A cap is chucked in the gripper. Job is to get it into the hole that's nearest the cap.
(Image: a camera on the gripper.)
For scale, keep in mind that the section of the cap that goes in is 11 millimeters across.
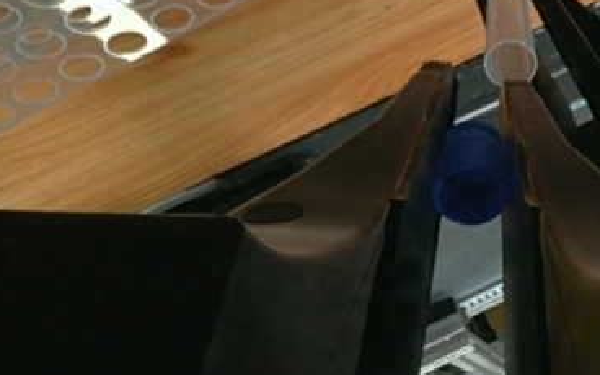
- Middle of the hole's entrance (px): (510, 64)
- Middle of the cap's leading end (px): (473, 139)
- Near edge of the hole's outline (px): (510, 41)
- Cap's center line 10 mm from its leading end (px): (471, 171)
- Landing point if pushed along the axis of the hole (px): (477, 69)

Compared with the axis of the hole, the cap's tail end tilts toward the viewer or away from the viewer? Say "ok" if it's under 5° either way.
ok

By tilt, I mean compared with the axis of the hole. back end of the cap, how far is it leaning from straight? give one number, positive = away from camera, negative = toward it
+2°

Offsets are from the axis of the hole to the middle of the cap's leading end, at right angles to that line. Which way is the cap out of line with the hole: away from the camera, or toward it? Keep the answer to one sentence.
It is out of line away from the camera.

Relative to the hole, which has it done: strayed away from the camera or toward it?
away

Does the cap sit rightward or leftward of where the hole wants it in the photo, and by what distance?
Leftward, 8 mm

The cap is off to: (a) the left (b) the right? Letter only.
a
